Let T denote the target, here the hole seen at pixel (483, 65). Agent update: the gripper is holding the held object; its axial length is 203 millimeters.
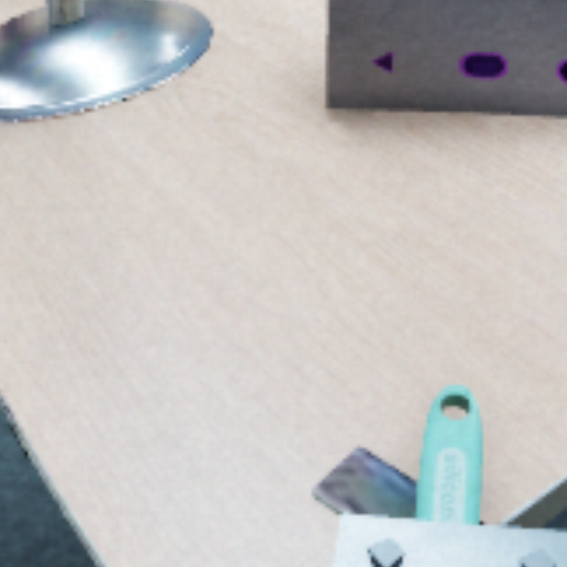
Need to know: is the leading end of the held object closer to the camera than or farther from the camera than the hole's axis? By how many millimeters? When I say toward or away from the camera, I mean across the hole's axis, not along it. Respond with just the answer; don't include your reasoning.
farther, 2.0 mm
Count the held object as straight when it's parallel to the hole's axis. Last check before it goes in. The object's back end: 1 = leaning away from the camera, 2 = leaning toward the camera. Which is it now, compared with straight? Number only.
1
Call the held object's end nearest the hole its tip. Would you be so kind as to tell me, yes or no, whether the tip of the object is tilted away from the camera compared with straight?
No
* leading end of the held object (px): (456,387)
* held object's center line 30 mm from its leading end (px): (449,491)
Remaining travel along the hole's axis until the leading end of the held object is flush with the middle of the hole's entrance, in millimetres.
Can't tell exactly at this size: roughly 166 to 204 mm. A closer look would help.
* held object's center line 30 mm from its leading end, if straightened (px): (464,480)
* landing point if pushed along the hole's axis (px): (436,75)
